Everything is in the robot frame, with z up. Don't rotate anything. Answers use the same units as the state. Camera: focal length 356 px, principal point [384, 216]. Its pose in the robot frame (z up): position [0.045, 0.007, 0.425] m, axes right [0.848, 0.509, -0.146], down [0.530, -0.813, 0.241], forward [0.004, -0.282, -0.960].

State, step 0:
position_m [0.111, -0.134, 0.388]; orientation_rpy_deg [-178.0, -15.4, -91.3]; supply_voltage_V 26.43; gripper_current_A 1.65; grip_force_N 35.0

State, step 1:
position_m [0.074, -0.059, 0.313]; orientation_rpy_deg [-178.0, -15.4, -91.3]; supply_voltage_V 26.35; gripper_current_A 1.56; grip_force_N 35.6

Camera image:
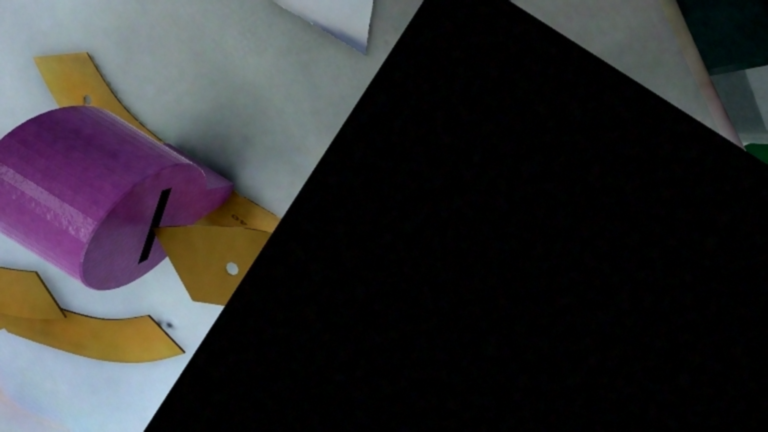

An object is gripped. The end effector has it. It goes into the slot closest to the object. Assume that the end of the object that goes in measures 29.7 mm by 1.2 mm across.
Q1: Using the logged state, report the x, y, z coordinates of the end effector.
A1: [0.074, -0.059, 0.313]
